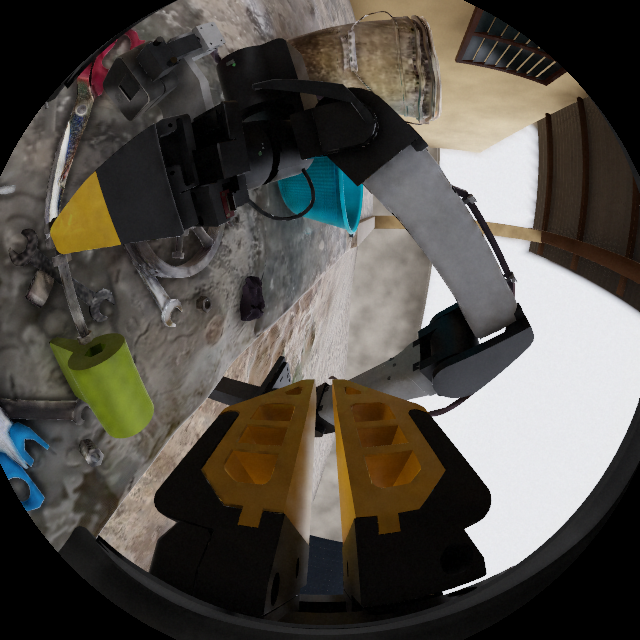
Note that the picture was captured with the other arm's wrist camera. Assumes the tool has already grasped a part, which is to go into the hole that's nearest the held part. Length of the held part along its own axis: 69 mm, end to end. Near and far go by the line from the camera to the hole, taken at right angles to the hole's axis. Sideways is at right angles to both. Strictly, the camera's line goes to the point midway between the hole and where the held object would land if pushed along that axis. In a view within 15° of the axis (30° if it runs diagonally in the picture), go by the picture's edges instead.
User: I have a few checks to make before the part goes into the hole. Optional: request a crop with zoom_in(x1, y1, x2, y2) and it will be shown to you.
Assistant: zoom_in(30, 260, 150, 380)
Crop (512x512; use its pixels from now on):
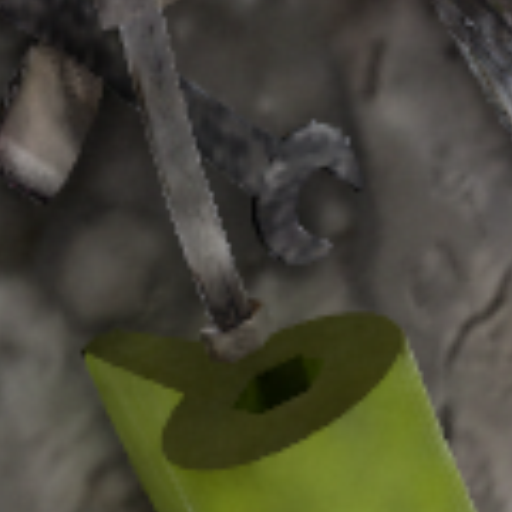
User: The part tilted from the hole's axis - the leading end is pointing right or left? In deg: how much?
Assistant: 1 deg right
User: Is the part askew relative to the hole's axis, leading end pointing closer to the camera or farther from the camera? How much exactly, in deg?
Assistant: 0 deg
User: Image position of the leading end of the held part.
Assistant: (242, 343)
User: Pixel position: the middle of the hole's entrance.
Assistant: (278, 383)
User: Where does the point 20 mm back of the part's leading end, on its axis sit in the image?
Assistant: (190, 203)
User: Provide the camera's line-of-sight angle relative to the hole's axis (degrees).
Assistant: 69
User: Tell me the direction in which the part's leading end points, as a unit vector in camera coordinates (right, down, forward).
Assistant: [0.01, 0.89, 0.45]
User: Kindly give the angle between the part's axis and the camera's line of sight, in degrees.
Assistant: 72
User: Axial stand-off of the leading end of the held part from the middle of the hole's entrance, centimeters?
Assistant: 0.61 cm
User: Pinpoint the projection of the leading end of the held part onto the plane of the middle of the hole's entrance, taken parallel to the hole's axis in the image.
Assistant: (258, 384)
